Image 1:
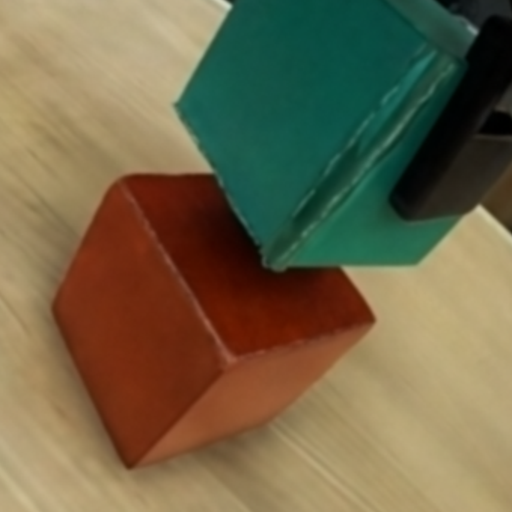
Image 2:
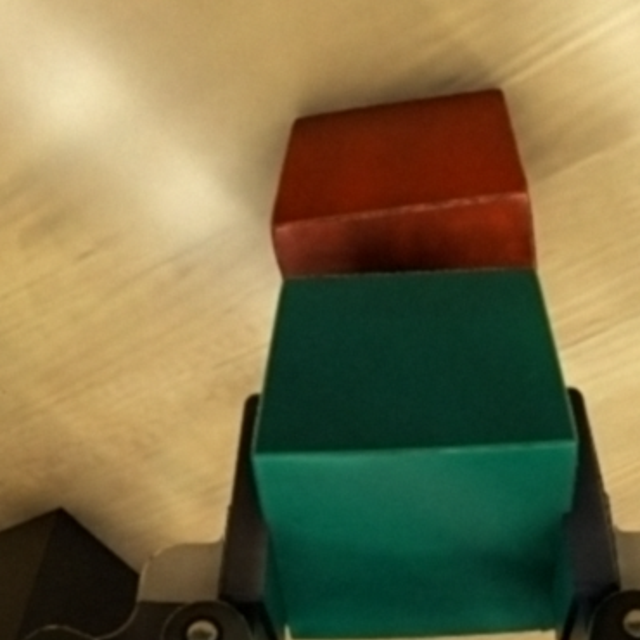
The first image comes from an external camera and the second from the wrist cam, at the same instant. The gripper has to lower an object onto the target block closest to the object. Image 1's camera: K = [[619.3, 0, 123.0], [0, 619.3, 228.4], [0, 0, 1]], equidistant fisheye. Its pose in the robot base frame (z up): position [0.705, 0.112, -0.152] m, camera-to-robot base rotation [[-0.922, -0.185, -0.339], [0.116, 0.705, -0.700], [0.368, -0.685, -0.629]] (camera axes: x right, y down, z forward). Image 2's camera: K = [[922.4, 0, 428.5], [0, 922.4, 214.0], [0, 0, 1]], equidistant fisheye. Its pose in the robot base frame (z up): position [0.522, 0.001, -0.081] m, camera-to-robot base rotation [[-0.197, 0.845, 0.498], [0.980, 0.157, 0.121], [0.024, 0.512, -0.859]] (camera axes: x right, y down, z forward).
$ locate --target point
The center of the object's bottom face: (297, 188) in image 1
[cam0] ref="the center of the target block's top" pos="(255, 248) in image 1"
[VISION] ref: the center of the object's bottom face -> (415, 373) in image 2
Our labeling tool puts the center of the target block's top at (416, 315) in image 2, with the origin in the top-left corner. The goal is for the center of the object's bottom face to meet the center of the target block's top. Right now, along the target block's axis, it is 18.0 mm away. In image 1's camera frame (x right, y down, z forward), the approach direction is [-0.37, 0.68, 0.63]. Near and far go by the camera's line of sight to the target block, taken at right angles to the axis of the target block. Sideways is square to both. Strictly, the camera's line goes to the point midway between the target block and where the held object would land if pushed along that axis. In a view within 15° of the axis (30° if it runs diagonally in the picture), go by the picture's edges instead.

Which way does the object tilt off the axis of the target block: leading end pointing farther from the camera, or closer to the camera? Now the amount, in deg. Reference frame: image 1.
Closer, 1°
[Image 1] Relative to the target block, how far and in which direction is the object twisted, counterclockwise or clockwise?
It's twisted 6° clockwise.
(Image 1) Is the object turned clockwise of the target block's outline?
Yes.
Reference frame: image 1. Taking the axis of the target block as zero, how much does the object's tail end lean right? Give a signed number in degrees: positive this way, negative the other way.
1
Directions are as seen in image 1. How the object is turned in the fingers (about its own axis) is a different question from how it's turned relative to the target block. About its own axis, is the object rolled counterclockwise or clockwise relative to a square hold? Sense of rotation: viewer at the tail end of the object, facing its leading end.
Counterclockwise
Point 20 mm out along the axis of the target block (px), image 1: (302, 182)
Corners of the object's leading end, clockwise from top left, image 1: (166, 104), (316, 133), (417, 271), (267, 273)
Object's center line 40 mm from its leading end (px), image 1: (410, 31)
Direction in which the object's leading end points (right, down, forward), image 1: [-0.39, 0.68, 0.62]
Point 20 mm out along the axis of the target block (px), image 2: (418, 381)
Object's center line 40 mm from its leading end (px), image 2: (420, 536)
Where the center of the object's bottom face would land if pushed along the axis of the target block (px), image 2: (414, 314)
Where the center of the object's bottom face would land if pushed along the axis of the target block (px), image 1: (255, 246)
